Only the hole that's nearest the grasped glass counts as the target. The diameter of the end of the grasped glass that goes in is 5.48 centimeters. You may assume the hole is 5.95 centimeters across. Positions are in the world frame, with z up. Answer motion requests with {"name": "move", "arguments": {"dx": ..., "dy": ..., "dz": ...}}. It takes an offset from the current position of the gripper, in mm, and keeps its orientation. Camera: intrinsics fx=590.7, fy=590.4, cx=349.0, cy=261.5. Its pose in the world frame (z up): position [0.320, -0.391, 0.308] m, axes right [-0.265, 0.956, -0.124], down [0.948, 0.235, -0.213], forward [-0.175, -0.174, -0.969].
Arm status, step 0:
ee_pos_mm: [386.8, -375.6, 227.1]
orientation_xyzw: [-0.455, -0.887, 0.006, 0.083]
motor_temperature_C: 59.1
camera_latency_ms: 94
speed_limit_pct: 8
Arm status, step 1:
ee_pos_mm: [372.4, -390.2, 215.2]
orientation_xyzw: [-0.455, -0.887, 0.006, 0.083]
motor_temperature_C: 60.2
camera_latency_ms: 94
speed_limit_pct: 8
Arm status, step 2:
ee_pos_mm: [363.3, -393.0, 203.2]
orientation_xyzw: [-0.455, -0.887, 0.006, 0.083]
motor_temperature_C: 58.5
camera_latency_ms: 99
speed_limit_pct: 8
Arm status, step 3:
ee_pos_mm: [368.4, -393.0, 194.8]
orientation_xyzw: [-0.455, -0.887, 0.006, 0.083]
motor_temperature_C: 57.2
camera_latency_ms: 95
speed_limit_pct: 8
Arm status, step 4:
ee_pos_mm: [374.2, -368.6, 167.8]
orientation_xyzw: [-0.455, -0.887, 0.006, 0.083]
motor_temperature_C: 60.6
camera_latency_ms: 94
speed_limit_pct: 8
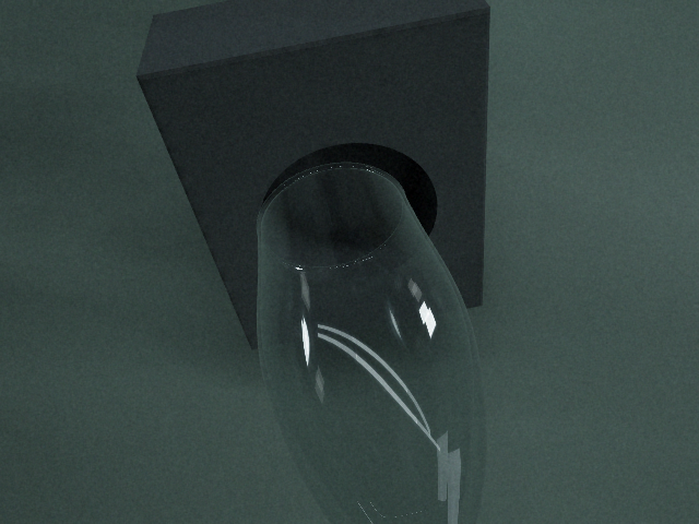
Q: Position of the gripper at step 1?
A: [372.4, -390.2, 215.2]

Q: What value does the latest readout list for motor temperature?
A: 60.6 C

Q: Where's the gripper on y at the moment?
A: -368.6

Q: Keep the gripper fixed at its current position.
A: {"name": "move", "arguments": {"dx": 0.0, "dy": 0.0, "dz": 0.0}}
